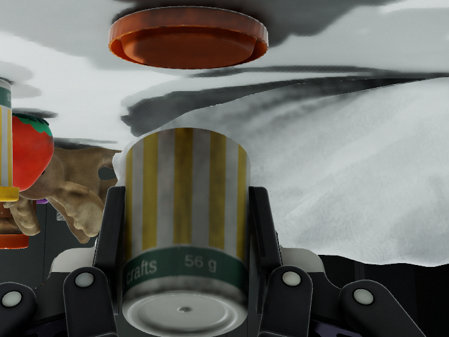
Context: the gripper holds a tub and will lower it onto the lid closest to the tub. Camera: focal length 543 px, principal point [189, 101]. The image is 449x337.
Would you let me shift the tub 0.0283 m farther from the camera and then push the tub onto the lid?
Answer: No. That move goes the wrong way. Tilt the tub's tail end 33 degrees farther from the camera, pivoting on its leading end. Shift the tub 0.0283 m closer to the camera. Then slide it straight on.
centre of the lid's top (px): [188, 54]
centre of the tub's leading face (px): [187, 168]
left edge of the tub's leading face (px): [123, 167]
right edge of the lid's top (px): [253, 55]
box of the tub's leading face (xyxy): [123, 127, 250, 203]
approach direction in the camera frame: [0.01, -0.98, 0.18]
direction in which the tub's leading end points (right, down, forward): [0.01, -0.72, 0.69]
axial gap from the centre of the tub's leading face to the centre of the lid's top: 0.0354 m
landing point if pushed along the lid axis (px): [188, 74]
